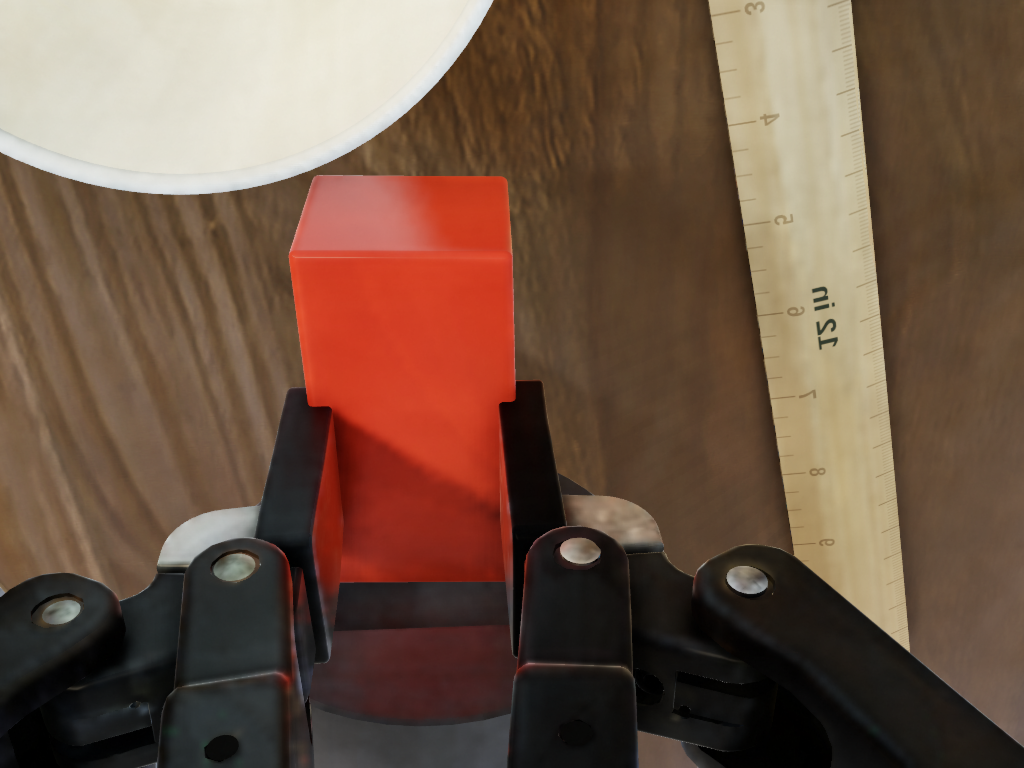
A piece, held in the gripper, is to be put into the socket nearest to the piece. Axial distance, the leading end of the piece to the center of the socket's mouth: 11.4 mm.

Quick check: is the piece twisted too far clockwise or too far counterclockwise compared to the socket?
clockwise
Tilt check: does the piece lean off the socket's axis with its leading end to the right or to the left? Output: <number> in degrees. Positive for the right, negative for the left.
+1
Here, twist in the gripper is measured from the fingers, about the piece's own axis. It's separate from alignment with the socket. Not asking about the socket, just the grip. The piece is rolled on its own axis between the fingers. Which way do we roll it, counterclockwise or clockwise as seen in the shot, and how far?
Counterclockwise, 2°
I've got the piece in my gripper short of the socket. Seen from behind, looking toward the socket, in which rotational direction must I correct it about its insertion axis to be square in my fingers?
Counter-clockwise
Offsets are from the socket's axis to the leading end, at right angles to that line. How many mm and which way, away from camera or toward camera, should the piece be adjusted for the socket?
5 mm away from the camera.
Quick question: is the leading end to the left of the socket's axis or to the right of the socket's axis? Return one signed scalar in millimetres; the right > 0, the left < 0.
0
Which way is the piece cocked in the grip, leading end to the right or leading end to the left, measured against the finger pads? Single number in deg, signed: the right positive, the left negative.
-1
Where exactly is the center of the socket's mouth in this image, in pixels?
(429, 561)
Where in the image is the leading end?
(428, 527)
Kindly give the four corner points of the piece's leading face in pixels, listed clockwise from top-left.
(347, 477), (514, 477), (519, 584), (329, 585)
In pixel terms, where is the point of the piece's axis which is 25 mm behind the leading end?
(424, 400)
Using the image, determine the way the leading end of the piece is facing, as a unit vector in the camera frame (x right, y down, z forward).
[-0.02, 0.86, 0.52]
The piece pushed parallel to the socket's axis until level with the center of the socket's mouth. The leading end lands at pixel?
(428, 580)
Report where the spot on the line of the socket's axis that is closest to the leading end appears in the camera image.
(429, 509)
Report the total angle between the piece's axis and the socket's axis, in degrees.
1
